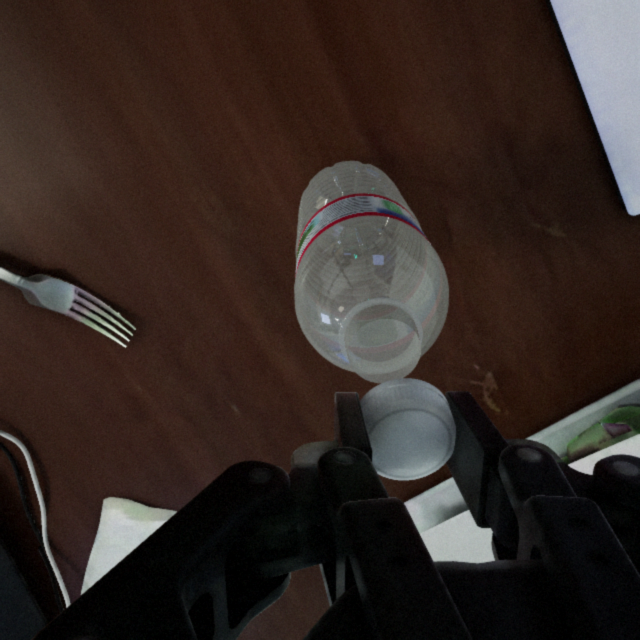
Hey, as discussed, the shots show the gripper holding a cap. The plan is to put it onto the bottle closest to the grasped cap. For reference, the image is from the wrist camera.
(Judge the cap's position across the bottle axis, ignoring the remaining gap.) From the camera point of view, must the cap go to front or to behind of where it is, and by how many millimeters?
To front, 8.1 mm
